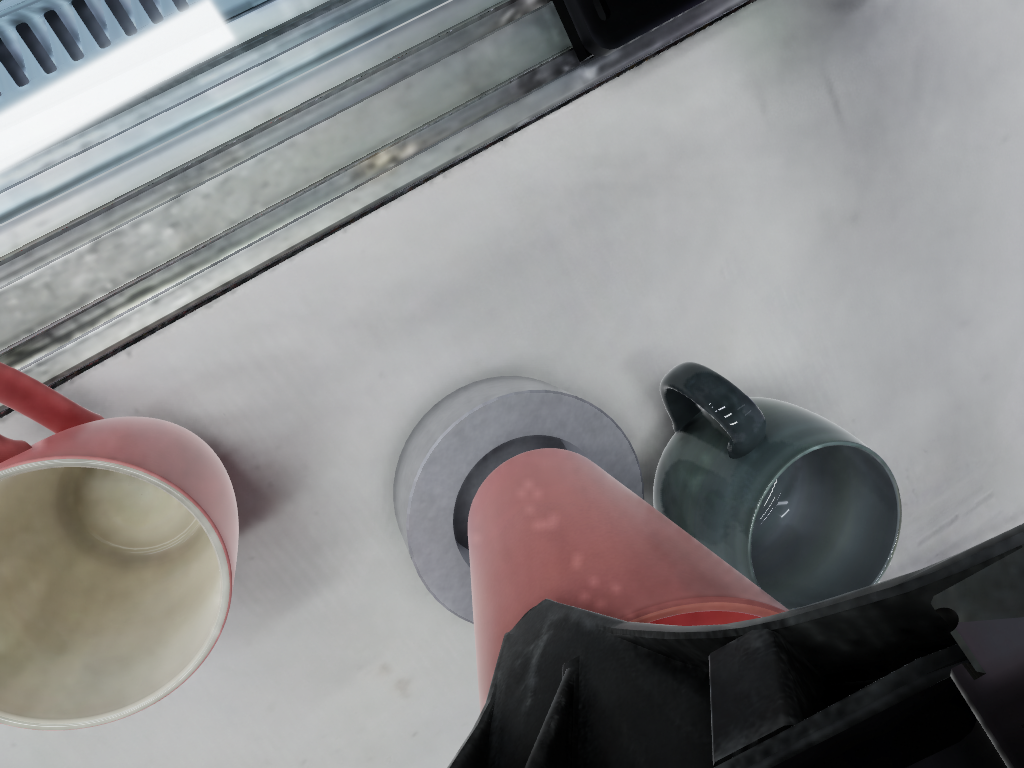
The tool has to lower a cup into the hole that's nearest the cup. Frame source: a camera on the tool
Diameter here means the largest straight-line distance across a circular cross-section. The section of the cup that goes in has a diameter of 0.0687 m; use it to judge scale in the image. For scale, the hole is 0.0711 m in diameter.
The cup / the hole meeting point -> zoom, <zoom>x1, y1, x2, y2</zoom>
<zoom>340, 290, 700, 650</zoom>
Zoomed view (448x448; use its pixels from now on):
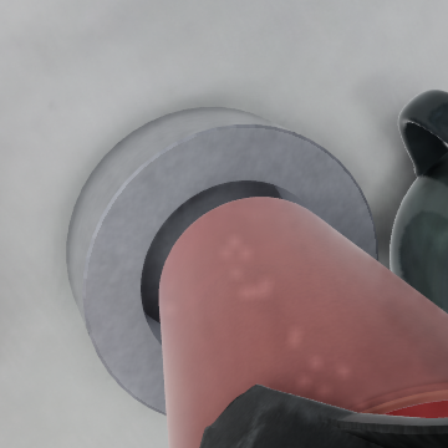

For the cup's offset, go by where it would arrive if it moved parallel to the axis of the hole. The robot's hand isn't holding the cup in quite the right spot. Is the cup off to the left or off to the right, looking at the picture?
It's off to the left.

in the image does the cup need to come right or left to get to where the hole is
right

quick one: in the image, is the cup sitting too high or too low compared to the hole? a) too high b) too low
a

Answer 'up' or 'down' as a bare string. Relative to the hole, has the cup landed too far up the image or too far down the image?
up

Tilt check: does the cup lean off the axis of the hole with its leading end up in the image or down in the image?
up

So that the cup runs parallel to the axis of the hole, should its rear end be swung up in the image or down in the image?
up

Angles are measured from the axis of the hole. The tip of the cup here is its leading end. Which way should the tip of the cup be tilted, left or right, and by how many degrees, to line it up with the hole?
Left, 6 degrees
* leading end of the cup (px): [251, 283]
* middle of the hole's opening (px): [238, 278]
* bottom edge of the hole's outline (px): [238, 372]
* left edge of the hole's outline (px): [140, 289]
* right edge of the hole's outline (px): [330, 268]
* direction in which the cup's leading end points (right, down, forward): [-0.20, -0.26, 0.94]
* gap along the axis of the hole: 25.5 mm
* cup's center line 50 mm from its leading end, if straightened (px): [314, 346]
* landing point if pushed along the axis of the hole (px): [226, 258]
